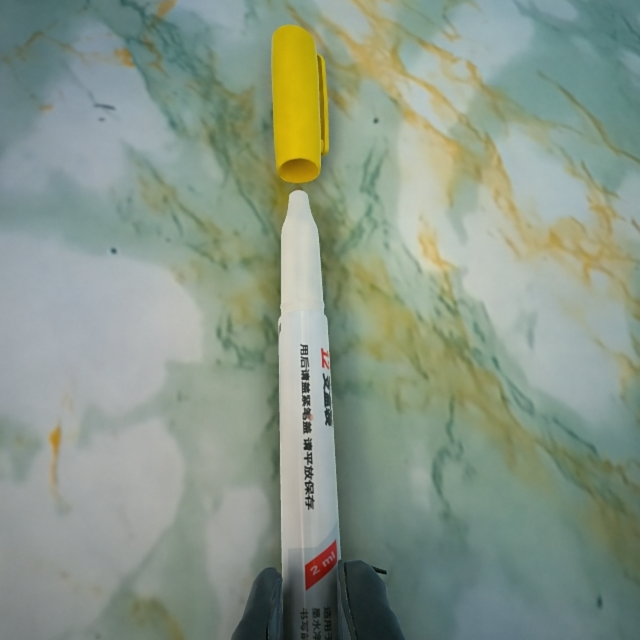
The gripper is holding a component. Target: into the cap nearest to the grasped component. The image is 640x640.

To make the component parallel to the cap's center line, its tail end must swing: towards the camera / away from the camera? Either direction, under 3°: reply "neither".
neither

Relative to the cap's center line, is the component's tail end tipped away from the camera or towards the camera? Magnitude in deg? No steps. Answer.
1° towards

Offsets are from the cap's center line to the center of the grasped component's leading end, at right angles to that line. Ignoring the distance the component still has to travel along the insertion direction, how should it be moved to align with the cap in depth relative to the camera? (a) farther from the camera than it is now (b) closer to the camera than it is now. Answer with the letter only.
a

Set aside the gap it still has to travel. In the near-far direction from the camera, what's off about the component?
It's too near the camera.

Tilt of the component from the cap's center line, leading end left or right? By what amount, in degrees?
0°
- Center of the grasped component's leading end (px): (298, 186)
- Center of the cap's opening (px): (298, 171)
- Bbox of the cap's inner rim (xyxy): [279, 159, 318, 182]
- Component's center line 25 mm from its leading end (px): (301, 285)
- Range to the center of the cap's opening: 14.2 cm
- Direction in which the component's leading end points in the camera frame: [-0.04, -0.92, 0.38]
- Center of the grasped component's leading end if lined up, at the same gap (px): (299, 201)
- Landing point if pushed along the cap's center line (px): (297, 155)
